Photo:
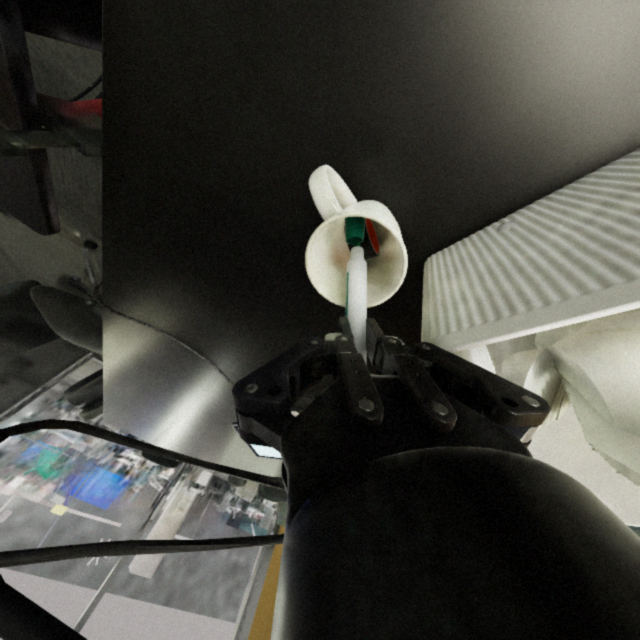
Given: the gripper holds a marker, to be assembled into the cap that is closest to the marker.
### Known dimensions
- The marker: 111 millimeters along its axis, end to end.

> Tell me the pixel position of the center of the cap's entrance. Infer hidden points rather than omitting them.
(354, 240)
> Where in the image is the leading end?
(357, 242)
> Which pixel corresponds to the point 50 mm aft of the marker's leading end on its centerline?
(356, 293)
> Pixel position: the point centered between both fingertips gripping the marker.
(355, 328)
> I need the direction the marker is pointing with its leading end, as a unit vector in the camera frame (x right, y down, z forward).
[0.06, -0.97, 0.22]
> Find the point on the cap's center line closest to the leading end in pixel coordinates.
(354, 243)
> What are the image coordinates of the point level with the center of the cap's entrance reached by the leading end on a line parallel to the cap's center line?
(357, 239)
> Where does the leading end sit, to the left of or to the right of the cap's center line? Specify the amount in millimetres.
right, 2.4 mm
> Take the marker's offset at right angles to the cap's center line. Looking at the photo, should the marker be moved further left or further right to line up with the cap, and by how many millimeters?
Further left, 2.4 mm
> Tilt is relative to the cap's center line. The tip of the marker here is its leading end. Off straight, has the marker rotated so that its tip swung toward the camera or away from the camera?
Away from the camera
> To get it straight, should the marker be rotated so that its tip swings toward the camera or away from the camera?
Toward the camera
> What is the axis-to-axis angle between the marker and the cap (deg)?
6 degrees
